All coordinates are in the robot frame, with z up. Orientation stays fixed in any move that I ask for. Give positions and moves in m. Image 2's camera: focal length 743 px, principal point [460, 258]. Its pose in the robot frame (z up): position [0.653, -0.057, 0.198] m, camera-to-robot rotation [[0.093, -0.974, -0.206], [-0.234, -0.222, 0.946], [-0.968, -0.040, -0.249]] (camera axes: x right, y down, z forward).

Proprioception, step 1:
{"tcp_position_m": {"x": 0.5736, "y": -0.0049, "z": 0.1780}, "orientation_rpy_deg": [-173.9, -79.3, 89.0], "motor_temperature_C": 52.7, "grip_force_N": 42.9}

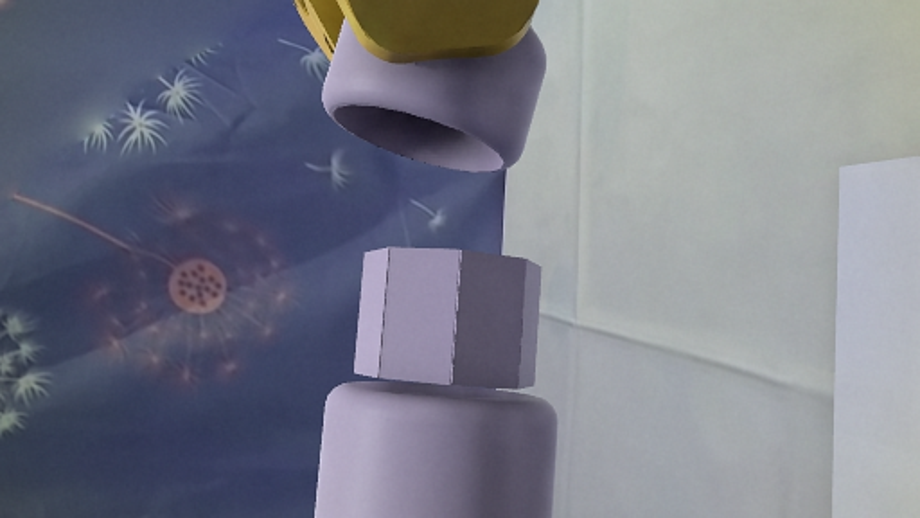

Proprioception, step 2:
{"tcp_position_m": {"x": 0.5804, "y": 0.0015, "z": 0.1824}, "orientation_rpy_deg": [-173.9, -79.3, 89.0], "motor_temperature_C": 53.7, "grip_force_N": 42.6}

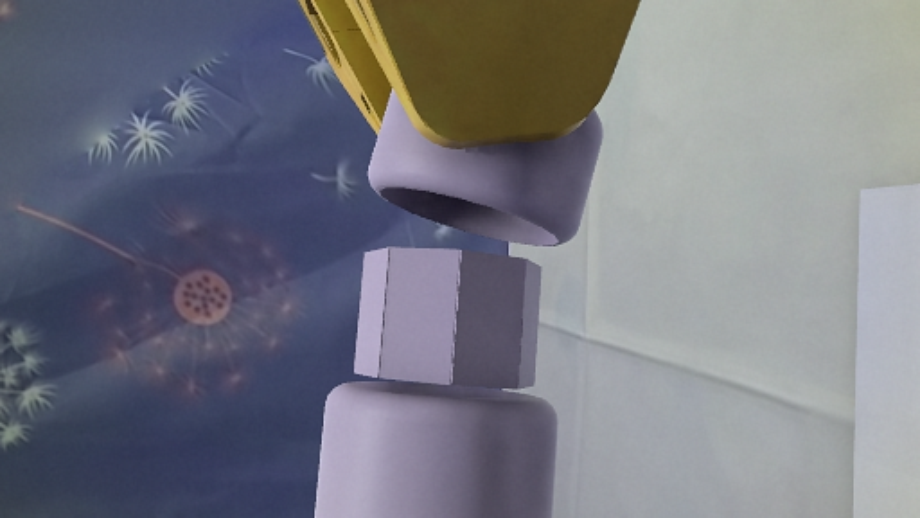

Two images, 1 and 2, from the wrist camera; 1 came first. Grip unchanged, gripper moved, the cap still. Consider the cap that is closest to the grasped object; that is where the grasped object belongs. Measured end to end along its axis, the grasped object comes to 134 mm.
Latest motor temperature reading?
53.7 C
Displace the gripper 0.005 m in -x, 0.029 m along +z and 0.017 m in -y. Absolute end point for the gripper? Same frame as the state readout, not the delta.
{"x": 0.5754, "y": -0.0155, "z": 0.2114}
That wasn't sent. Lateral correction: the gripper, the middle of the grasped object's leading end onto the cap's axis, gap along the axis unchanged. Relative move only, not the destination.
{"x": -0.0008, "y": 0.0023, "z": -0.0008}
